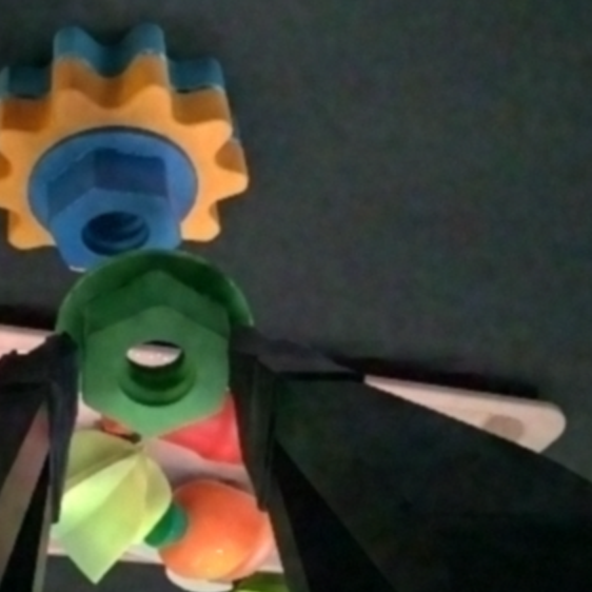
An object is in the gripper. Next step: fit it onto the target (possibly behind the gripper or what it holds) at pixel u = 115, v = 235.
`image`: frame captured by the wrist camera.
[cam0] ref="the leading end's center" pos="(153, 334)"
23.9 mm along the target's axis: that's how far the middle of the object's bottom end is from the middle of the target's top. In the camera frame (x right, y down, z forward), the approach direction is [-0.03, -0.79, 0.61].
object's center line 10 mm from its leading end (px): (155, 366)
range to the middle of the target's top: 17.0 cm
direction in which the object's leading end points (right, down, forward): [0.03, -0.49, 0.87]
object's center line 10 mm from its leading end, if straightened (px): (157, 382)

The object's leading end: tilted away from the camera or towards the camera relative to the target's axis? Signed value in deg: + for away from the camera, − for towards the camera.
23

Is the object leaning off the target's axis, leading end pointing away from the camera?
yes

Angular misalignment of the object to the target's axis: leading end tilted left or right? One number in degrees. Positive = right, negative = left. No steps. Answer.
1

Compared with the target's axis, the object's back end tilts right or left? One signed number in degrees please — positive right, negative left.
-1
